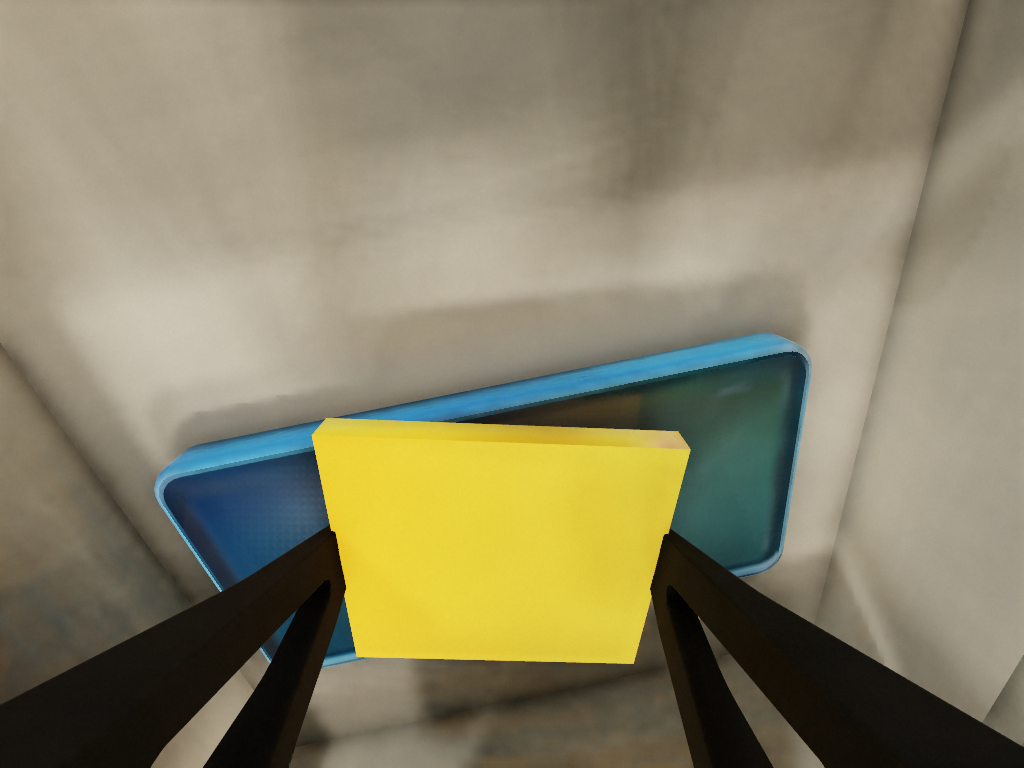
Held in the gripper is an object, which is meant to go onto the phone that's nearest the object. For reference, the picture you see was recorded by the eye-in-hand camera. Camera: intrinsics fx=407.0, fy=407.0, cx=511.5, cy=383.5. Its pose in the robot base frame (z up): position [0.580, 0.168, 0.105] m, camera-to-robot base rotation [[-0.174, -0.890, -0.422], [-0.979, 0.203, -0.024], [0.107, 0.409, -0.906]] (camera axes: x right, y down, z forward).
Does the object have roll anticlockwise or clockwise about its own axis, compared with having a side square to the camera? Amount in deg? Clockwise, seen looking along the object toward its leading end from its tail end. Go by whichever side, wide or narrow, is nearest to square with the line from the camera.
1° anticlockwise

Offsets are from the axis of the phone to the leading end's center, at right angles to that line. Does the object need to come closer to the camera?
No.

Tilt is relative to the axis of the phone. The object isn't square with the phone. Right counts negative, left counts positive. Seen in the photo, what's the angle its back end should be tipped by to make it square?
-7°

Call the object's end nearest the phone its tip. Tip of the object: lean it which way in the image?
Left

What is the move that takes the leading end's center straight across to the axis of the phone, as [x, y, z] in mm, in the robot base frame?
[-2.1, -4.4, 0.0]

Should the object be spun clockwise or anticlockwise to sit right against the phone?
anticlockwise

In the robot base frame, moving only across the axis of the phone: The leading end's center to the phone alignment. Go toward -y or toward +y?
-y

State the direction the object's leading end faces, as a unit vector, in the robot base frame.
[-0.01, -0.12, -0.99]

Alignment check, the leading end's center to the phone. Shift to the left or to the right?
right

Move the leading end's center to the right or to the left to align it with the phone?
right

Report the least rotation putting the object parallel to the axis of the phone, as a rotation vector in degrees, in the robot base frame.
[7, 0, 0]

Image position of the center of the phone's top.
(514, 532)

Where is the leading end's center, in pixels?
(499, 545)

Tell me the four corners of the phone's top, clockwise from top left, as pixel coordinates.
(134, 476), (821, 338), (783, 572), (277, 681)

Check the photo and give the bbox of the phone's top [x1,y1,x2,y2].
[134, 338, 821, 681]

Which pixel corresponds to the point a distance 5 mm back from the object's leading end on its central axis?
(498, 560)

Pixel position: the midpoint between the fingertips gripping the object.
(499, 540)

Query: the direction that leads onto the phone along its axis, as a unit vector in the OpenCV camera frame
[-0.11, -0.41, 0.91]

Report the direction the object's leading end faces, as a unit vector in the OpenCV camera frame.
[0.01, -0.42, 0.91]

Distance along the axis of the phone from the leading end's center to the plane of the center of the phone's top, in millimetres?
6 mm

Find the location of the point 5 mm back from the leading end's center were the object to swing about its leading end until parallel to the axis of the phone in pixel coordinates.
(501, 560)

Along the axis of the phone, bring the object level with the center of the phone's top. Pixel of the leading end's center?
(497, 530)

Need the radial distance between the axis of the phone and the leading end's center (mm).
5

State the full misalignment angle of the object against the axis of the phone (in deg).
7
